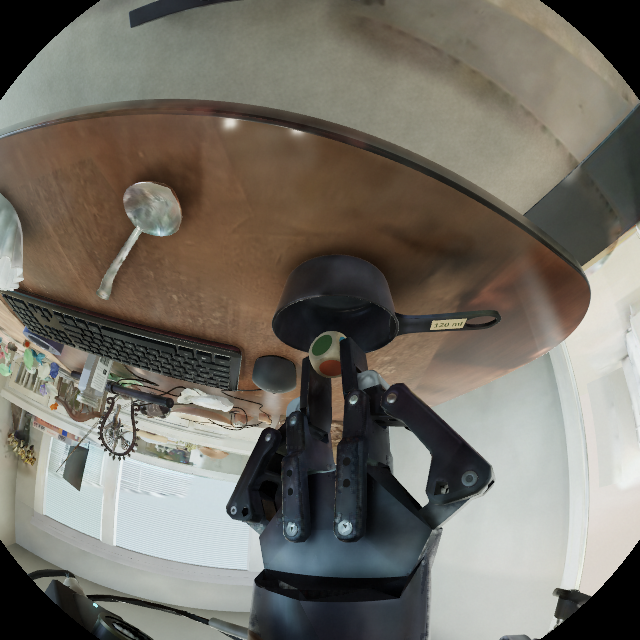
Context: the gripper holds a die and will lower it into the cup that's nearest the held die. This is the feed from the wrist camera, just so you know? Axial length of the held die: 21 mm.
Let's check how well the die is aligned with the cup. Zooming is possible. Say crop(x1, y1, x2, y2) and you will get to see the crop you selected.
crop(210, 160, 480, 430)
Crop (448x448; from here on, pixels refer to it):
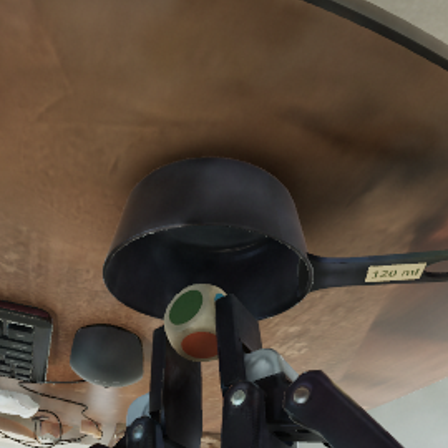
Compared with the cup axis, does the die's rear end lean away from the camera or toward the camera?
toward
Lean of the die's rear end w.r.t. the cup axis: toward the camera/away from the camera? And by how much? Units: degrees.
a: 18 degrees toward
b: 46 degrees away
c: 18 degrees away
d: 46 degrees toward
a
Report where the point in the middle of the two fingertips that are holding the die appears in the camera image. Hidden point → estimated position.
(206, 324)
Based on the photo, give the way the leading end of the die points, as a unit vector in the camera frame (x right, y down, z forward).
[0.04, -0.65, 0.75]
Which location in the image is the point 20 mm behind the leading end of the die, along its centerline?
(202, 342)
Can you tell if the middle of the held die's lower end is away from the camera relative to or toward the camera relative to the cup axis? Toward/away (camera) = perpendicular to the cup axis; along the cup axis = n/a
toward
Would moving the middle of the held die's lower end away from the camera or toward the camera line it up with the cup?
away
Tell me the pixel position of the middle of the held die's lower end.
(202, 302)
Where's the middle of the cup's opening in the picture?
(207, 284)
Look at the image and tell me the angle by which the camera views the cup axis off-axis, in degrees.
61 degrees
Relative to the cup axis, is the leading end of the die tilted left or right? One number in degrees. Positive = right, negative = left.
-1
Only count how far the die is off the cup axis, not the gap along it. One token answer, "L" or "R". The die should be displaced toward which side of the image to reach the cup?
R
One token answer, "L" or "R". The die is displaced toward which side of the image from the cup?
L
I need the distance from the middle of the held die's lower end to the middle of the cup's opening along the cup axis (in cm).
1.0 cm
